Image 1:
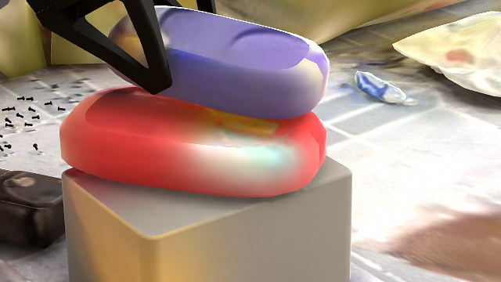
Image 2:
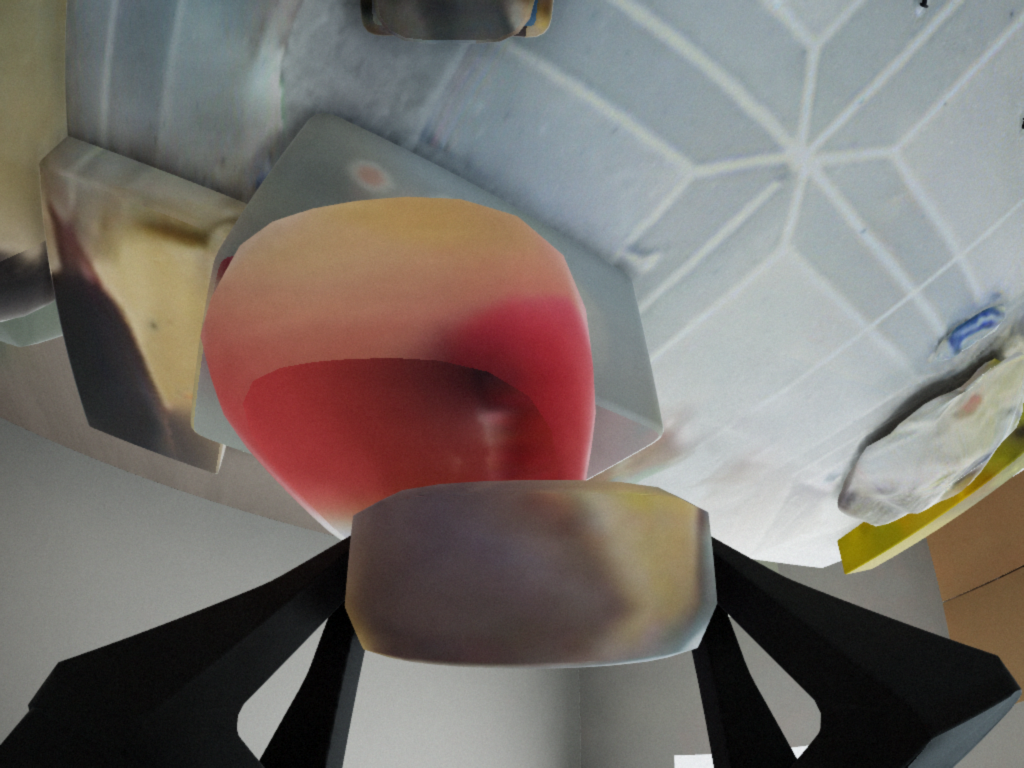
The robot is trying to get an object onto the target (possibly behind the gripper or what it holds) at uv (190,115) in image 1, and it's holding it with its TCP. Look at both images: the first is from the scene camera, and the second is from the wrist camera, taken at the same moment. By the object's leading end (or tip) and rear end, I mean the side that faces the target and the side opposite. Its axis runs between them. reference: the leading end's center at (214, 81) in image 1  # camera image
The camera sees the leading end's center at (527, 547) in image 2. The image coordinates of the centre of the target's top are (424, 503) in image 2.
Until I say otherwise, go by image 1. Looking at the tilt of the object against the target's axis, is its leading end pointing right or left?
left
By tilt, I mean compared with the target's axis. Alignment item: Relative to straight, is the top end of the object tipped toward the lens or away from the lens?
The top end is tipped 3° toward the lens.
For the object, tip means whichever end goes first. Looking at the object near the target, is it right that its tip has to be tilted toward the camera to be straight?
Yes
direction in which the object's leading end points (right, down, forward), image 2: [0.01, -0.87, 0.48]
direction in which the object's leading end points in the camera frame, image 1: [-0.10, 0.88, 0.47]
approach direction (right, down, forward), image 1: [0.01, 0.91, 0.42]
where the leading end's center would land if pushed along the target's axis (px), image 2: (527, 510)
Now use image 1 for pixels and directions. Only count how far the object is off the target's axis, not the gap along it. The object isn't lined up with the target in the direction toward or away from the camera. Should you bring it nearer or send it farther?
Nearer
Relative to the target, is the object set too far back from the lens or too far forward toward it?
Too far back from the lens, 24.0 mm.
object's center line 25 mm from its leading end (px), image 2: (527, 642)
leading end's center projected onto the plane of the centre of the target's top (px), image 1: (214, 98)
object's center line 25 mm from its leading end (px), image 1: (217, 43)
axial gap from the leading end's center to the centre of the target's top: 10.9 mm
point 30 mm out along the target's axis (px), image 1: (189, 67)
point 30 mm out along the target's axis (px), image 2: (415, 613)
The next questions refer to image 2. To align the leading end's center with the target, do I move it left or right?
left
